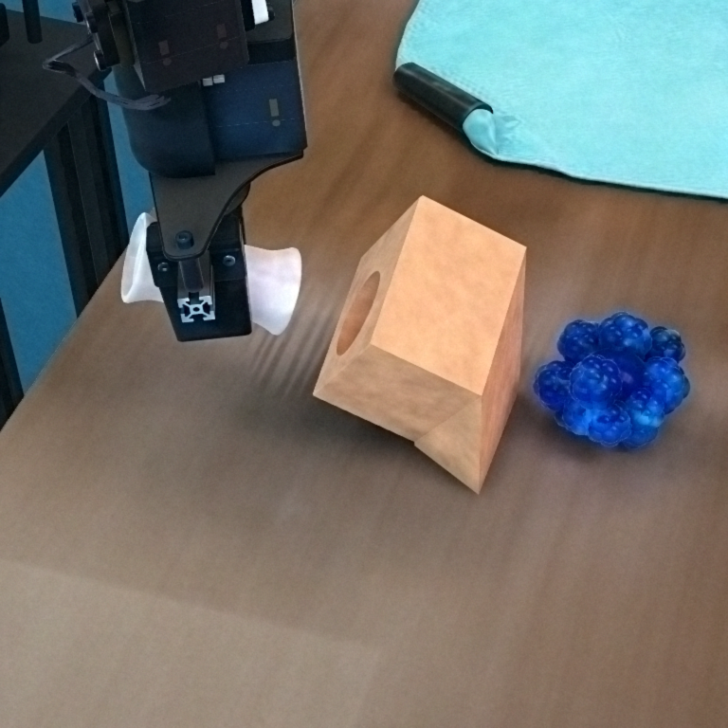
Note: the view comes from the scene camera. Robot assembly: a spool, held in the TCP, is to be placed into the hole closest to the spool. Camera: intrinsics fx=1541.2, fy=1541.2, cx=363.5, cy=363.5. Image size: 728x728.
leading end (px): (286,291)
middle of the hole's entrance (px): (358,313)
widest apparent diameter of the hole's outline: 93 px
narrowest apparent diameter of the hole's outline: 19 px
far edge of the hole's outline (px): (349,309)
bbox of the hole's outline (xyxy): [336, 271, 380, 355]
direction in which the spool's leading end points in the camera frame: [0.93, 0.20, 0.32]
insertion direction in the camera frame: [0.88, 0.41, 0.22]
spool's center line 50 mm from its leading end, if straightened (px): (148,226)
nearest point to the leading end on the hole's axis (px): (300,285)
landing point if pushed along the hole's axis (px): (342,318)
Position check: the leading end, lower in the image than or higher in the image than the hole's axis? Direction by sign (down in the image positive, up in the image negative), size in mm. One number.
3.6
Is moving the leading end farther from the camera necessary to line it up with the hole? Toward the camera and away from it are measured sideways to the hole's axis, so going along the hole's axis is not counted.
no
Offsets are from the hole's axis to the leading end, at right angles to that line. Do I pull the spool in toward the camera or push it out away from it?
Pull it in toward the camera, 19.6 mm.
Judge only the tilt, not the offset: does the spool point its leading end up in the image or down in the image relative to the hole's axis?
up
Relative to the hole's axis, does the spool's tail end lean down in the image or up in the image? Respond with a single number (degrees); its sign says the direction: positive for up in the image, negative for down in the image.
-12
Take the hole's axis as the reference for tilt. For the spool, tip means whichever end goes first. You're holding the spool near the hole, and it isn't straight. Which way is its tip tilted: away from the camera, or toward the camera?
away
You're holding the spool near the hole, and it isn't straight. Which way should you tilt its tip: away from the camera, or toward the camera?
toward
